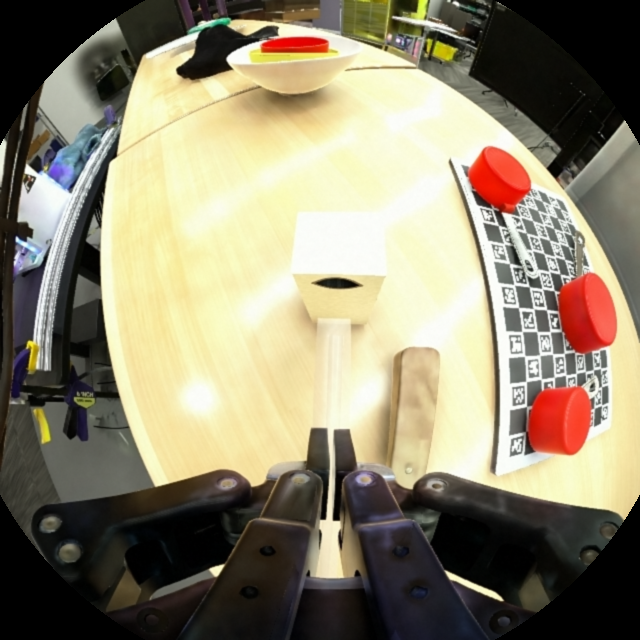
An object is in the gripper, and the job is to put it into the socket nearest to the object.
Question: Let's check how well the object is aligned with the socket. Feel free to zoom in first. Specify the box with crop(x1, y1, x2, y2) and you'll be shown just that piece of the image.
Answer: crop(220, 260, 410, 450)
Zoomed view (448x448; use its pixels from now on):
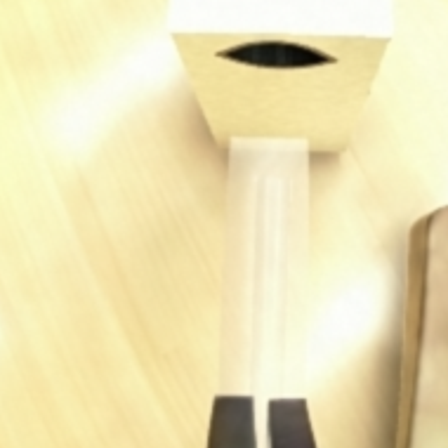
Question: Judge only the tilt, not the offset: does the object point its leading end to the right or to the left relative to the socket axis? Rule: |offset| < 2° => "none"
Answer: none
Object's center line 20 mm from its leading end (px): (266, 251)
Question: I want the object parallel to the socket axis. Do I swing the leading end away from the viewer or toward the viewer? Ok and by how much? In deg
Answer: 14° away
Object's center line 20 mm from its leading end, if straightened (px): (264, 252)
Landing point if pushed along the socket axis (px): (271, 68)
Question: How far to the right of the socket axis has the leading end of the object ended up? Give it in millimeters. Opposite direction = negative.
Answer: -0.8
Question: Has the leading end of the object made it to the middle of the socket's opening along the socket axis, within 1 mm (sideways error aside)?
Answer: No
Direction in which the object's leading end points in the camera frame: [0.02, -1.00, 0.01]
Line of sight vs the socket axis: 67°
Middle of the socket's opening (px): (276, 55)
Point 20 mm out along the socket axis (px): (272, 169)
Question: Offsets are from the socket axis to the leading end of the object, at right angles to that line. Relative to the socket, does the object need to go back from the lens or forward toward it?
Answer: Forward toward the lens, 5.7 mm.
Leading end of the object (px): (269, 137)
